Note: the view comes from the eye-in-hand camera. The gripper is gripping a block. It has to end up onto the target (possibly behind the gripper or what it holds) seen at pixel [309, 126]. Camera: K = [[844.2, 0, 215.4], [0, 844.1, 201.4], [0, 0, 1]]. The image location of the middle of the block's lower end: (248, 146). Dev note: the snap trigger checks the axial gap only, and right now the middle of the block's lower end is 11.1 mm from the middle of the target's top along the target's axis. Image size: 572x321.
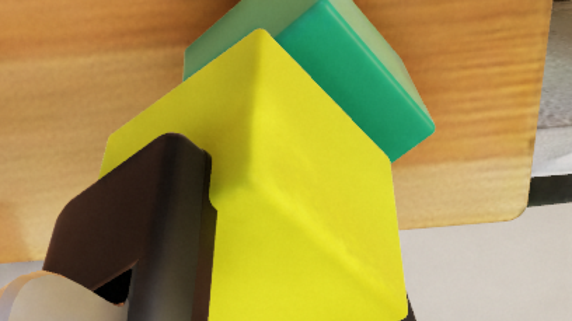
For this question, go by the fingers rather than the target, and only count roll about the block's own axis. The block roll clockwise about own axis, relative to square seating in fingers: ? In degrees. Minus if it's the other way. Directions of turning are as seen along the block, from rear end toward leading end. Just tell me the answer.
1

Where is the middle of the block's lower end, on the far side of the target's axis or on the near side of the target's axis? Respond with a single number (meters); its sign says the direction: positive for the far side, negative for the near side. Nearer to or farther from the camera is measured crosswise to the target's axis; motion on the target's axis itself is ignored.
-0.004

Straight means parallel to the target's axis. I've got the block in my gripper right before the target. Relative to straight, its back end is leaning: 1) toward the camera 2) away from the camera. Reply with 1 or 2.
2

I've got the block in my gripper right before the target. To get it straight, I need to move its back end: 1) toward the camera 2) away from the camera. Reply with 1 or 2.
1
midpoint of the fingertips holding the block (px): (218, 260)
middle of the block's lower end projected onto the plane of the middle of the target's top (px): (245, 112)
